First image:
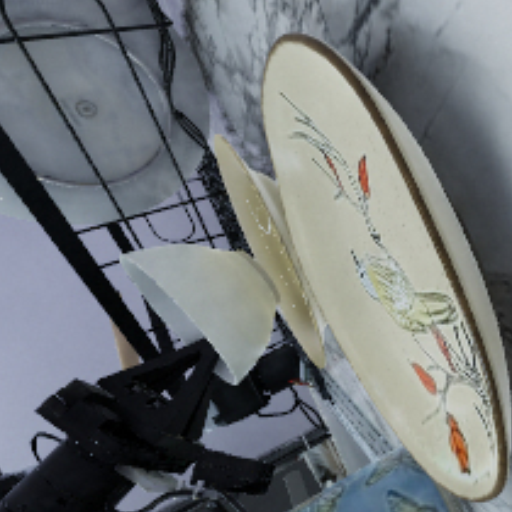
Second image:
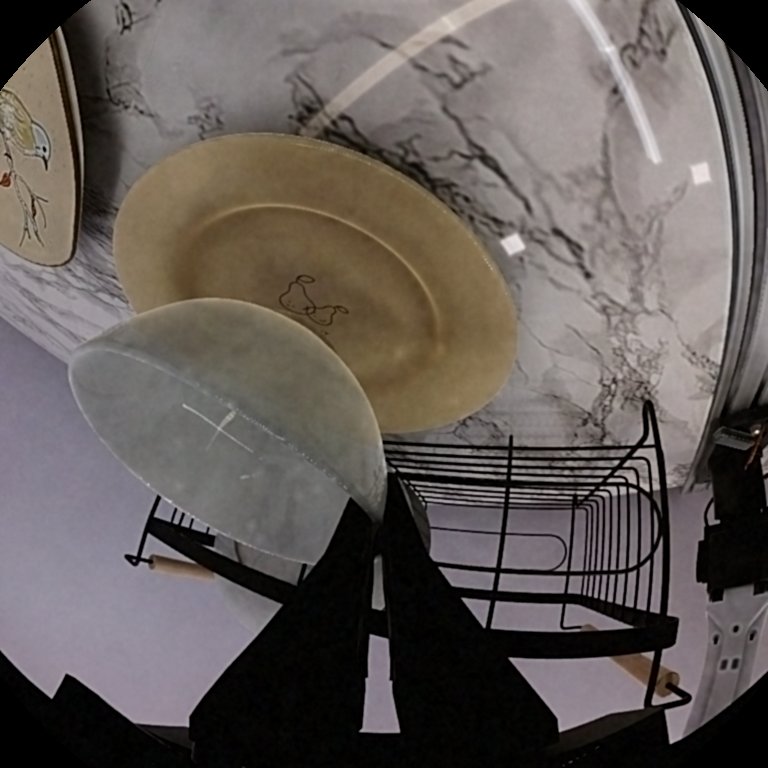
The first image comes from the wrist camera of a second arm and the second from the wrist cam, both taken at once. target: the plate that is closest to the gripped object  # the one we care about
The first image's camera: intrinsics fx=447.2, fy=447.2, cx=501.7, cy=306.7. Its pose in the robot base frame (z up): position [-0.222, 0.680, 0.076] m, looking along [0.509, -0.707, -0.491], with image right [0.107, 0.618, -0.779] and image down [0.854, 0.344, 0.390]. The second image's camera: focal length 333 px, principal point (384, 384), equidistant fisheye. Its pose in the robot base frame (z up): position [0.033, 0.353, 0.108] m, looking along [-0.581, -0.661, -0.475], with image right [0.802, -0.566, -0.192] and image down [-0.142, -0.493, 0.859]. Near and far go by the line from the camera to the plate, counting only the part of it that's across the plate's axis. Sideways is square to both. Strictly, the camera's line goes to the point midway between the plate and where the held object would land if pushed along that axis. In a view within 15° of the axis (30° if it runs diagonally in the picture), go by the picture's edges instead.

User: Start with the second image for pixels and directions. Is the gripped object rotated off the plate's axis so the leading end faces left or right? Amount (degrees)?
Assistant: right, 9.1°
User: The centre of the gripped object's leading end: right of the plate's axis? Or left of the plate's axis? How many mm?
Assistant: 0 mm
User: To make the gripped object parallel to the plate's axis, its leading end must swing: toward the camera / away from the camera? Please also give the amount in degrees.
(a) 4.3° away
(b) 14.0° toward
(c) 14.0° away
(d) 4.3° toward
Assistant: b
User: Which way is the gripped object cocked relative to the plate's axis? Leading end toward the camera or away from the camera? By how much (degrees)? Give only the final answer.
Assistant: away, 14.0°
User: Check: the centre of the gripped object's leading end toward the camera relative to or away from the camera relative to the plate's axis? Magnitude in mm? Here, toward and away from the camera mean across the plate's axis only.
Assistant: toward, 10 mm
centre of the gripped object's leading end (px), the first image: (258, 277)
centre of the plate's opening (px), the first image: (269, 260)
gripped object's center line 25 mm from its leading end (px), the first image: (230, 294)
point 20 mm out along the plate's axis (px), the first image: (243, 269)
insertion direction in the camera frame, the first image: [0.78, -0.39, 0.49]
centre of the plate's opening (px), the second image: (290, 347)
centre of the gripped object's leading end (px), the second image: (285, 360)
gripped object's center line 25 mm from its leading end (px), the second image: (258, 403)
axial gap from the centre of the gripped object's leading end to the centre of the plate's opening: 12 mm
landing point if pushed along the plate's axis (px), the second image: (295, 337)
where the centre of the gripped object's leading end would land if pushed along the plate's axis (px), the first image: (274, 272)
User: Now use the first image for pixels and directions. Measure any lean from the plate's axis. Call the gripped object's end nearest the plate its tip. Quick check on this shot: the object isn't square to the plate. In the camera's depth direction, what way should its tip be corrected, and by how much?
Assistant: Toward the camera, 11.5°
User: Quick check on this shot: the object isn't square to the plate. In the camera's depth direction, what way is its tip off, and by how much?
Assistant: Away from the camera, 11.5°
